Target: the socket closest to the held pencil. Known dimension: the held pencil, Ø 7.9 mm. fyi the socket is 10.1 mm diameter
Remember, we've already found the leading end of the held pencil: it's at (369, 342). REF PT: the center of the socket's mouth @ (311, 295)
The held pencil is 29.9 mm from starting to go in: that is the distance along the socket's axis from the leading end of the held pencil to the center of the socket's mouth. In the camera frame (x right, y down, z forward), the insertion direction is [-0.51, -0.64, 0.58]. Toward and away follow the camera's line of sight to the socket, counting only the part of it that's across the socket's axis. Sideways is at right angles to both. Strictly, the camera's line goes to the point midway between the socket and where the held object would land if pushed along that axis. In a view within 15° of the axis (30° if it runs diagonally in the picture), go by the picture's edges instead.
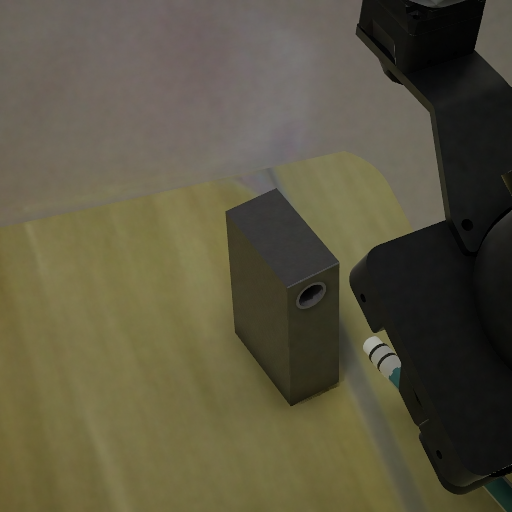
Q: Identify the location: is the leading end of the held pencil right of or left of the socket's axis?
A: Right
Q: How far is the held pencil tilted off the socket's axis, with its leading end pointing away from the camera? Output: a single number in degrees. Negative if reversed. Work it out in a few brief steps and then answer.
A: Leading end at (369, 342)
50 mm back along its center line: (456, 438)
If it were straight, that would be at (455, 446)
The difference has a component of 5.4 px toward the camera
At about 1.35 px/mm, that's 5.4 / 1.35 = 4.0 mm
Its rear end leans asin(4.0 / 50) = 5° that way, so its leading end points away from the camera
So: 5
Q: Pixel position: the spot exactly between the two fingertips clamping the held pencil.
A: (422, 400)
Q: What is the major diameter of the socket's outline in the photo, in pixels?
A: 29
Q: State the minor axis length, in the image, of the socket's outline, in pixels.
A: 16
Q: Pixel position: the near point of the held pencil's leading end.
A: (366, 338)
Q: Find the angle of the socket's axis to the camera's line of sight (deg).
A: 57
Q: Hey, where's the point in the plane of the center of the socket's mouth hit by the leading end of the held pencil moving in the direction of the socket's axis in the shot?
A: (323, 286)
